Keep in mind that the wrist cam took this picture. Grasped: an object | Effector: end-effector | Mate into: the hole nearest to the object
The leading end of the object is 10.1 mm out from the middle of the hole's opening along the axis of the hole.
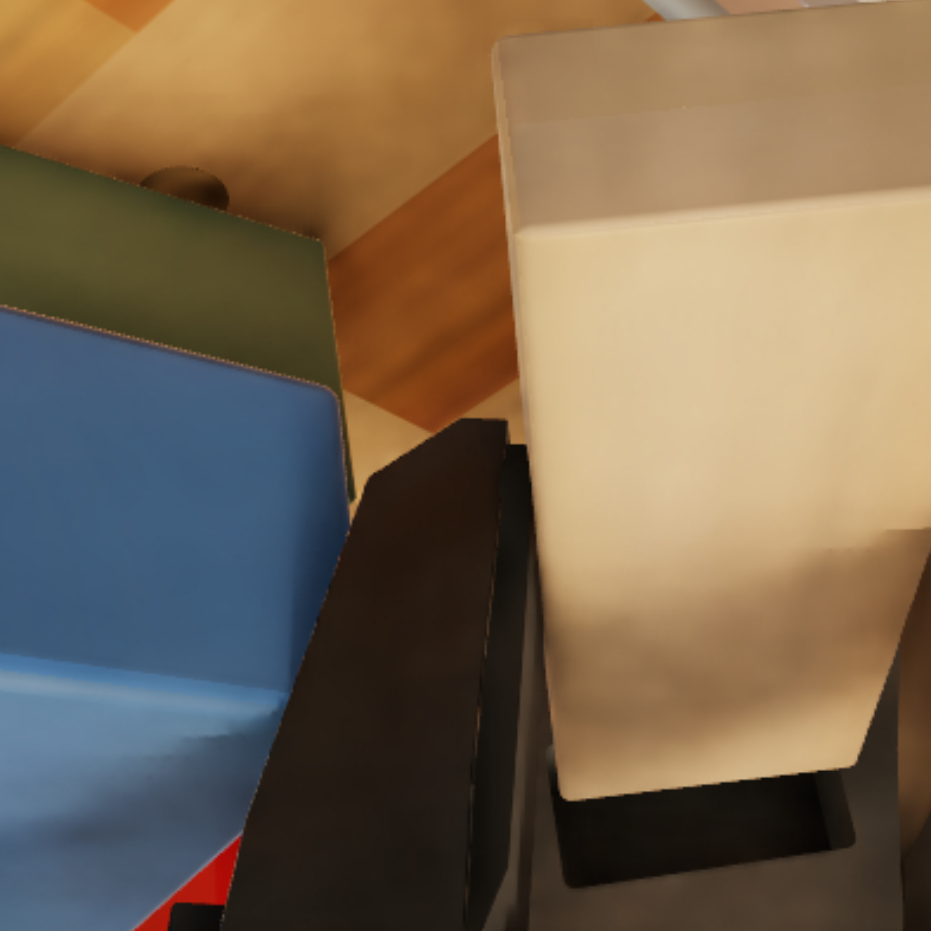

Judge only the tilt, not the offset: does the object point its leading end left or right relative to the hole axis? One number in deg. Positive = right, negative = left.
1

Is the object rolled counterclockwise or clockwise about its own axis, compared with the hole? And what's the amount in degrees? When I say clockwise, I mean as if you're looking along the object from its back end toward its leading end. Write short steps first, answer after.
Across its leading end, its midline runs from (552, 734) to (844, 700)
Matched to the hole, that would run from (553, 739) to (843, 695)
So it's rolled about 2° clockwise
=> 2° clockwise

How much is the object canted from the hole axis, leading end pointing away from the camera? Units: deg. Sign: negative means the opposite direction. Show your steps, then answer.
If it were straight, the object would be seen about 26° from end-on
It's seen about 23° from end-on
Its back end leans 26 - 23 = 3° closer to the camera, so its leading end points farther from the camera
=> 3

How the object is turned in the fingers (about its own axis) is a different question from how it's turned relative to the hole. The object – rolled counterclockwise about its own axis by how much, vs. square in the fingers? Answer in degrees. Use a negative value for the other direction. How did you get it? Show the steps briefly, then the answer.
Across its leading end, its midline runs from (552, 734) to (844, 700)
Square in the fingers, that would run from (552, 711) to (846, 723)
So it's rolled about 10° counterclockwise
=> 10

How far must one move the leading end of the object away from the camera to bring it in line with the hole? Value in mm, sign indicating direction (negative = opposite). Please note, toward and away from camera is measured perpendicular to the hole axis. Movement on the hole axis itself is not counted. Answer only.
-3.9

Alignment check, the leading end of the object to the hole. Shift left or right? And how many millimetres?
1.0 mm right

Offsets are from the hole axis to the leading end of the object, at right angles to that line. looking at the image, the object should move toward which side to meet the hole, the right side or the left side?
the right side

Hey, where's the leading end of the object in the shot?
(699, 717)

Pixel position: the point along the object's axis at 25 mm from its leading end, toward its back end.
(710, 602)

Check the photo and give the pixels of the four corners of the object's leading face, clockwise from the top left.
(545, 668), (830, 634), (858, 768), (560, 804)

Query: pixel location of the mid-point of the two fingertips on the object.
(729, 501)

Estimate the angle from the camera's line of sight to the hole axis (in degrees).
23

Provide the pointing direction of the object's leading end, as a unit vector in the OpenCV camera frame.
[0.00, 0.52, 0.86]

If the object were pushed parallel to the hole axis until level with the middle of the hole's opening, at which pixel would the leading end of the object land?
(693, 759)
